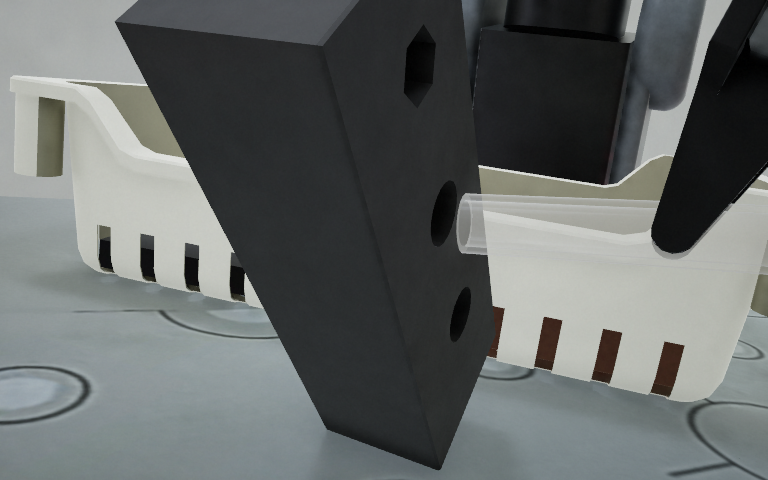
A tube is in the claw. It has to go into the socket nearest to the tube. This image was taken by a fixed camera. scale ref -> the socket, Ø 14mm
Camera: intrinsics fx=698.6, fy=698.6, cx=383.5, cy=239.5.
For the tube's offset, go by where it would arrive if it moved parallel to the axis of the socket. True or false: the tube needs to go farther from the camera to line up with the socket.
False
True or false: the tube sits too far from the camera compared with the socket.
True
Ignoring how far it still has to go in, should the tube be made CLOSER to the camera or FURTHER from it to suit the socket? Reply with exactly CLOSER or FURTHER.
CLOSER
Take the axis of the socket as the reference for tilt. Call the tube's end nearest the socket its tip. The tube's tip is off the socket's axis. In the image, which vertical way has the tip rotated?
Down
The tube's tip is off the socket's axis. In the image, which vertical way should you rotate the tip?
Up
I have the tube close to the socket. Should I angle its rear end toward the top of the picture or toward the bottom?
Bottom
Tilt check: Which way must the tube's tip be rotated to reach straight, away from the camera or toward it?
The tip must be rotated 2° away from the camera.
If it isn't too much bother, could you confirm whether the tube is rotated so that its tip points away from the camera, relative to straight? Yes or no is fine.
No
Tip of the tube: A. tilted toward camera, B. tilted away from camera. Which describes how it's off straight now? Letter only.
A
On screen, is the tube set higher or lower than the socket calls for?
lower
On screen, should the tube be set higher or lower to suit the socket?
higher
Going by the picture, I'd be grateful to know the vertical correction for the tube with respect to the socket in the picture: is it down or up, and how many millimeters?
Up, 1.1 mm
